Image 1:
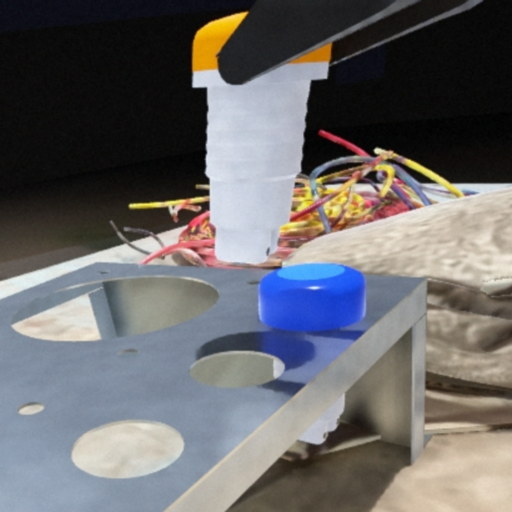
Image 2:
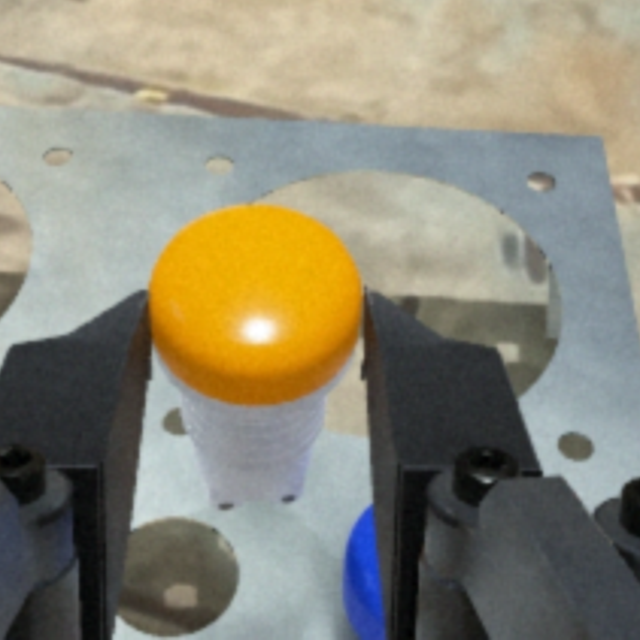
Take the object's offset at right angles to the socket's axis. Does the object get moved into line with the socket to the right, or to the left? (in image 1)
left

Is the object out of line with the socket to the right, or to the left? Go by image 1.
right

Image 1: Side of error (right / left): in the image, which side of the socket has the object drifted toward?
Right

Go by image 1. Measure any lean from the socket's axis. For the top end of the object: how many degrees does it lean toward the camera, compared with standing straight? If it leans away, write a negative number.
+2°

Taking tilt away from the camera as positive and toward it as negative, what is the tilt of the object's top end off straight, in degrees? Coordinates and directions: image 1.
-2°

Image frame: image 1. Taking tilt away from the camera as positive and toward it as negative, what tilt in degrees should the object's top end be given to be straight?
+2°

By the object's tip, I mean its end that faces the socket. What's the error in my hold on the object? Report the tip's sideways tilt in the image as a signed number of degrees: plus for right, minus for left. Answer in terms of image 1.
-6°

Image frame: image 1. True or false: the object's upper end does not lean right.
false

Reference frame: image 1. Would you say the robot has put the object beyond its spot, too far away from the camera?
Yes

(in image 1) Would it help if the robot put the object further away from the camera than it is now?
No
